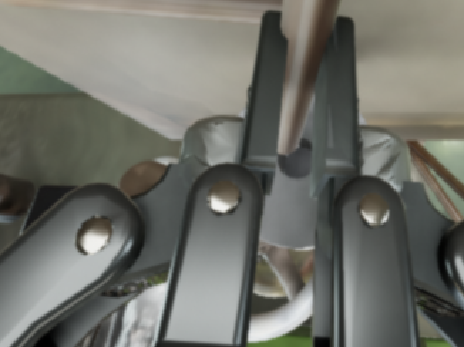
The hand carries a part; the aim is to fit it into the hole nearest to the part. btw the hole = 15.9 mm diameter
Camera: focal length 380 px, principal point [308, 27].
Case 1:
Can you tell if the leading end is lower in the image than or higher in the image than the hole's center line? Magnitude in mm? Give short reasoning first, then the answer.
Leading end at [283, 139], hole at [296, 157]
Gap along the axis ≈ 10.7 mm
Pushed straight in, it lands at [287, 146]
Its miss has a component of 10.9 px toward the top of the picture
Scale that way ≈ 2.56 px/mm
Offset = 10.9 / 2.56 = 4.3 mm
Final answer: higher, 4.3 mm
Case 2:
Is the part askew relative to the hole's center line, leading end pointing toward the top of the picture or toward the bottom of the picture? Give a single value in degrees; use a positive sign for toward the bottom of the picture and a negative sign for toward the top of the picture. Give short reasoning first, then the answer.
Leading end at [283, 139]
50 mm back along its center line: [297, 73]
If it were straight, that would be at [256, 90]
The difference has a component of 18.3 px toward the top of the picture
At about 3.42 px/mm, that's 18.3 / 3.42 = 5.4 mm
Its back end leans asin(5.4 / 50) = 6° that way, so its leading end points toward the bottom of the picture
Final answer: +6
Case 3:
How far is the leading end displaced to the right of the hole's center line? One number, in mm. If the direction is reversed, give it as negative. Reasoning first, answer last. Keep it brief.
Leading end at [283, 139], hole at [296, 157]
Gap along the axis ≈ 10.7 mm
Pushed straight in, it lands at [287, 146]
Its miss has a component of 9.7 px to the left
Scale that way ≈ 2.48 px/mm
Offset = 9.7 / 2.48 = 3.9 mm
Final answer: -3.9
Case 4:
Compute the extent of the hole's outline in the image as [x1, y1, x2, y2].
[277, 137, 316, 178]
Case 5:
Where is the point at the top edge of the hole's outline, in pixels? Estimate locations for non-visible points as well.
[297, 136]
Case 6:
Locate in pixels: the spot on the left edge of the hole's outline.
[276, 157]
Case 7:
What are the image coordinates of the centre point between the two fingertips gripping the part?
[304, 35]
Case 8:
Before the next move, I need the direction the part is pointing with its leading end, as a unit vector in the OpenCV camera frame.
[-0.13, 0.60, 0.79]
